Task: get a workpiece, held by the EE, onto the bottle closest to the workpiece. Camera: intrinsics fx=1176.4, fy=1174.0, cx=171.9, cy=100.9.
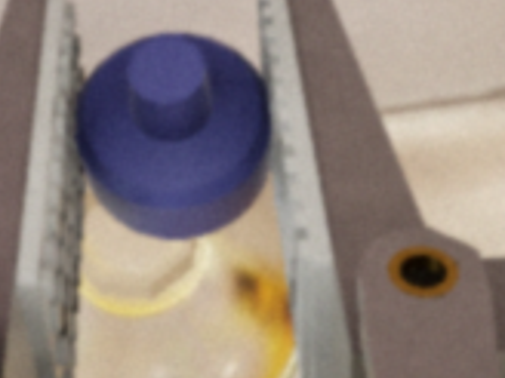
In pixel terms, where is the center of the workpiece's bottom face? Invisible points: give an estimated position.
x=177, y=151
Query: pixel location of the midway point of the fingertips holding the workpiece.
x=171, y=53
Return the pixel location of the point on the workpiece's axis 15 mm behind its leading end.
x=170, y=97
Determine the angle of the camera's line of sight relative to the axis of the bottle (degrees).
21.3°
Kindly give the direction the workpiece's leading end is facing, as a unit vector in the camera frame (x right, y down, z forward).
[0.06, 0.47, 0.88]
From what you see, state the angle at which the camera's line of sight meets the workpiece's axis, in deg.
25.9°
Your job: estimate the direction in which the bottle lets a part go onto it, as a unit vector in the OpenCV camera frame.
[0.07, 0.44, 0.89]
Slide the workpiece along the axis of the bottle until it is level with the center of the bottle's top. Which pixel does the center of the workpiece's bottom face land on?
x=185, y=200
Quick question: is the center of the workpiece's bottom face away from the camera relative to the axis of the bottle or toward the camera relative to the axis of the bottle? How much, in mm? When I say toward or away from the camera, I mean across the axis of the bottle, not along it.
away, 1.4 mm
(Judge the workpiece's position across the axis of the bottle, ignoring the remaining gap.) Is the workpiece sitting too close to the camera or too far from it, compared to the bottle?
Too far
